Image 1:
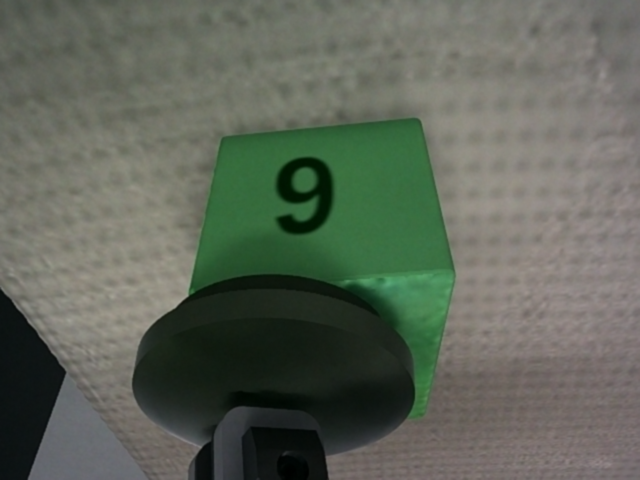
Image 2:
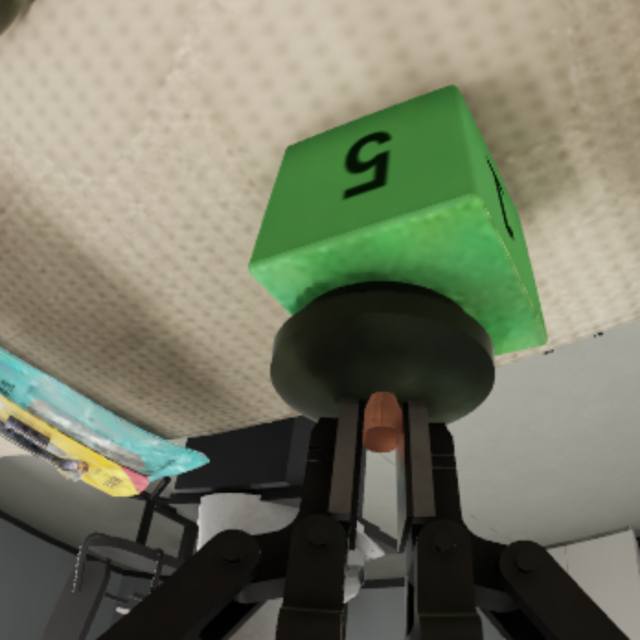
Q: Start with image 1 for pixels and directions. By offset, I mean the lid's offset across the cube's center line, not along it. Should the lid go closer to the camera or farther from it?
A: Farther

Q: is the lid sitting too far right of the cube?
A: no
